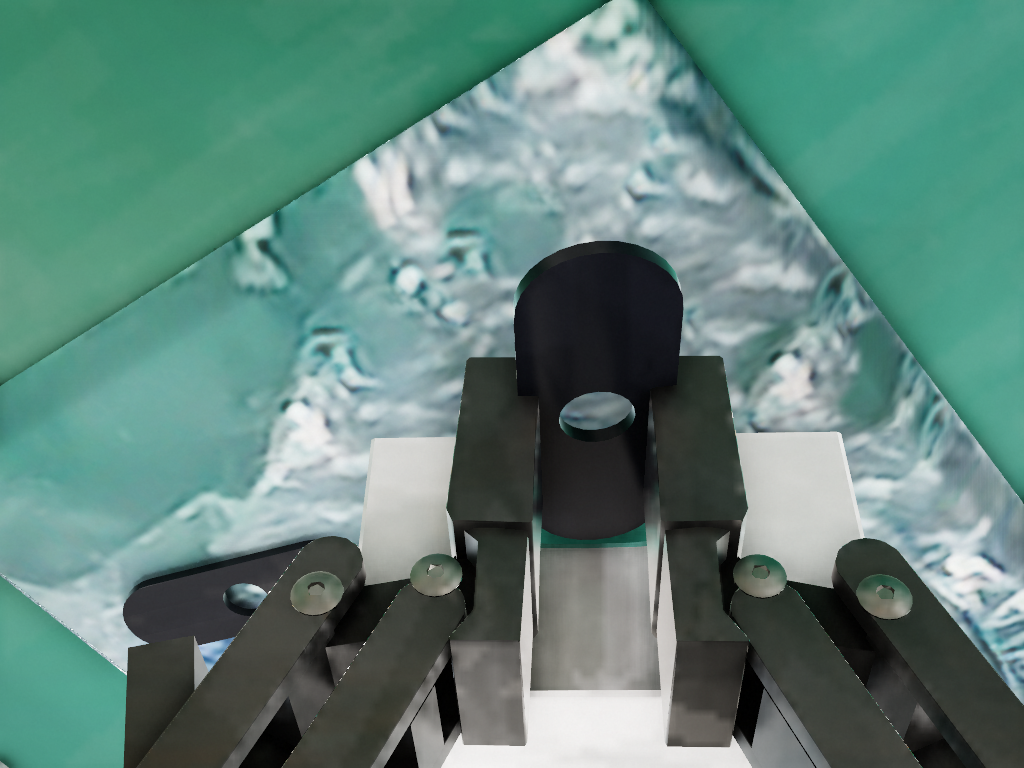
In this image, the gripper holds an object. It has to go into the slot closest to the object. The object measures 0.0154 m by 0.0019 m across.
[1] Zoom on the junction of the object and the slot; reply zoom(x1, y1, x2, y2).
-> zoom(290, 60, 820, 590)
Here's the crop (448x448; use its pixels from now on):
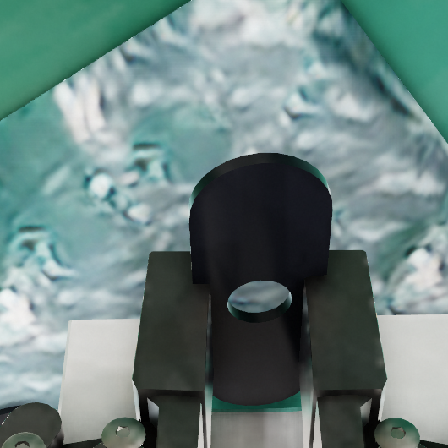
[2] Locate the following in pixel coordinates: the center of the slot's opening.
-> (251, 393)
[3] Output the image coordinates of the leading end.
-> (256, 400)
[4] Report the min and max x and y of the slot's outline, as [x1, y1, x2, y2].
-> [181, 377, 321, 408]
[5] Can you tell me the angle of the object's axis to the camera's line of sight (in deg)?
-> 35 degrees
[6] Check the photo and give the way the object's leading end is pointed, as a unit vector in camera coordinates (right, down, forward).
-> [0.04, 0.67, 0.74]
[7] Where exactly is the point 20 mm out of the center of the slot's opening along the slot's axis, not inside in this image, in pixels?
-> (252, 295)
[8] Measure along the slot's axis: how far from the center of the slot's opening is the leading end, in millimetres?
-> 1.0 mm
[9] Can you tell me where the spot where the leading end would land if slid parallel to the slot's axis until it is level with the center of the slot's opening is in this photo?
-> (256, 404)
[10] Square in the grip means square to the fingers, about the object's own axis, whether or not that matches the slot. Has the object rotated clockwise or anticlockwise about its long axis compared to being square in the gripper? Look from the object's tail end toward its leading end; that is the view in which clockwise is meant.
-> Anticlockwise
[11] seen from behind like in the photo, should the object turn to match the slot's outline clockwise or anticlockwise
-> clockwise
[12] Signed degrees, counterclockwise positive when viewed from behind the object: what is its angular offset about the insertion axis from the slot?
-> +4
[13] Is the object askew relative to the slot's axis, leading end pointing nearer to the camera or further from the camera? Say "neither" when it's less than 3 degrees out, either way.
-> neither
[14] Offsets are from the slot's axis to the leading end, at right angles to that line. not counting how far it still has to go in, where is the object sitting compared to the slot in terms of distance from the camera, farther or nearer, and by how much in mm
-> nearer, 1.9 mm
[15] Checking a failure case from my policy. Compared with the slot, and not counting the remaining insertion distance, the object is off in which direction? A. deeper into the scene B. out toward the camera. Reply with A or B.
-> B
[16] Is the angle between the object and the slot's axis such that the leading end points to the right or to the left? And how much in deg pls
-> 0 degrees
